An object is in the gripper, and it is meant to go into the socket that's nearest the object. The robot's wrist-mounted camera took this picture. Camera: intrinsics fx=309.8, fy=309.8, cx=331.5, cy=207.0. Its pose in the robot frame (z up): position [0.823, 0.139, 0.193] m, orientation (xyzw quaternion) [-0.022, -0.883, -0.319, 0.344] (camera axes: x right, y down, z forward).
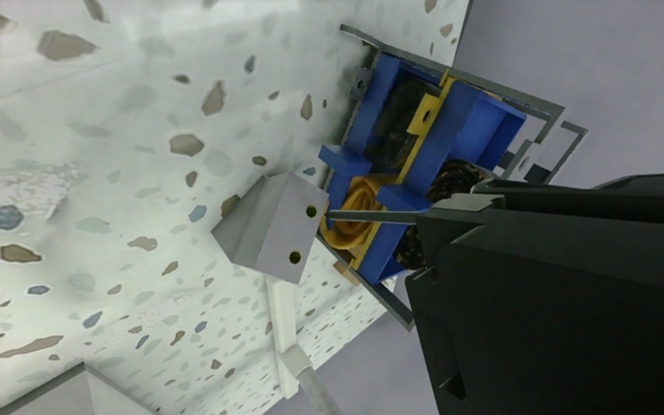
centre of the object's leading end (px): (324, 214)
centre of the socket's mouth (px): (311, 211)
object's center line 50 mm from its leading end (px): (376, 216)
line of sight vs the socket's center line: 33.0 deg
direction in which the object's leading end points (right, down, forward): [-0.62, 0.00, 0.79]
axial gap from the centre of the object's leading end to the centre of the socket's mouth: 12.6 mm
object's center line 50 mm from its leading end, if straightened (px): (374, 211)
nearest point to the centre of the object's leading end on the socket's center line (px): (321, 210)
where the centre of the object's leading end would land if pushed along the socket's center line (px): (314, 215)
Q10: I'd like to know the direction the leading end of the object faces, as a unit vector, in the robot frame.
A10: [0.00, 0.56, -0.83]
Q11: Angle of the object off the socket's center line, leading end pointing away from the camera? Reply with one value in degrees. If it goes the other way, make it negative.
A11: -1.4
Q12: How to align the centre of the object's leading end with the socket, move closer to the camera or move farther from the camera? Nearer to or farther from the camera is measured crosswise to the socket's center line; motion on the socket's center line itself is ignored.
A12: closer
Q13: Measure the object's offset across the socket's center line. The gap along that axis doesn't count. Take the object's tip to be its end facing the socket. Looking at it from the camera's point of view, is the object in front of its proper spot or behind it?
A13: behind
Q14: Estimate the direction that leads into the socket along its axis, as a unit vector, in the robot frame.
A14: [-0.01, 0.61, -0.79]
